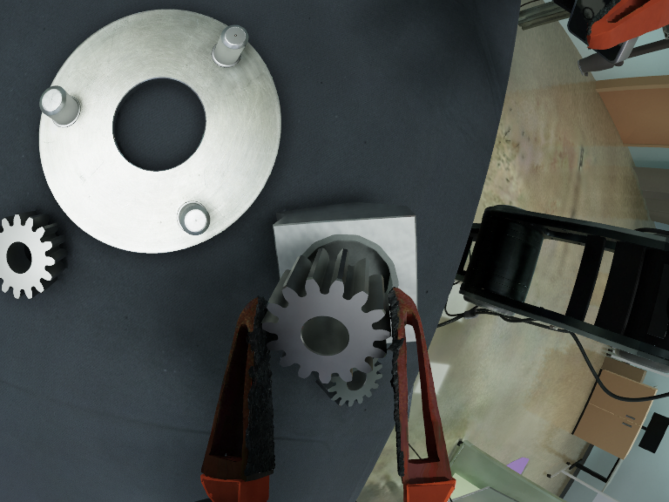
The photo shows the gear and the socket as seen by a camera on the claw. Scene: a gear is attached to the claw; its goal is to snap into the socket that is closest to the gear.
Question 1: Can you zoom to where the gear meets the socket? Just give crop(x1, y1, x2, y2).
crop(230, 160, 460, 390)
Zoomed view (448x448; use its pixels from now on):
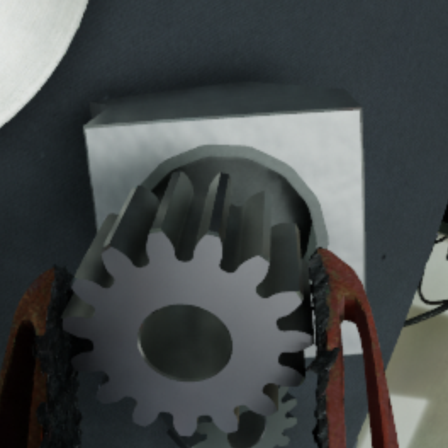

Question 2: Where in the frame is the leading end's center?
x=200, y=270

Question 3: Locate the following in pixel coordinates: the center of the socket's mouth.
x=224, y=246

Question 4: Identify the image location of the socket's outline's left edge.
x=133, y=230

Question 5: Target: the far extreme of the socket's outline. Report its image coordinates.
x=209, y=327

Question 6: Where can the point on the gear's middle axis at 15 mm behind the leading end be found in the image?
x=191, y=311

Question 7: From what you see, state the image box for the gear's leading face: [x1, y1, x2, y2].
[96, 170, 307, 357]

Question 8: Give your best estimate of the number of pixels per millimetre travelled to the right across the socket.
4.2

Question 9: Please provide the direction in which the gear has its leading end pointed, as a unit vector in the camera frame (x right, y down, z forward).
[0.10, -0.36, 0.93]

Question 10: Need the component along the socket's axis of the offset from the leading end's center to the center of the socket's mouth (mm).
27.4

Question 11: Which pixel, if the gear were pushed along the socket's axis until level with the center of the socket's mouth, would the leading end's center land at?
x=209, y=224

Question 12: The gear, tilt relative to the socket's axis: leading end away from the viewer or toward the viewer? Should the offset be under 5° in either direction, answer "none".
toward

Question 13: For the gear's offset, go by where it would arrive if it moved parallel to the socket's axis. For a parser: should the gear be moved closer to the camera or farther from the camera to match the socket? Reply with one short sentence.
It should be moved farther from the camera.
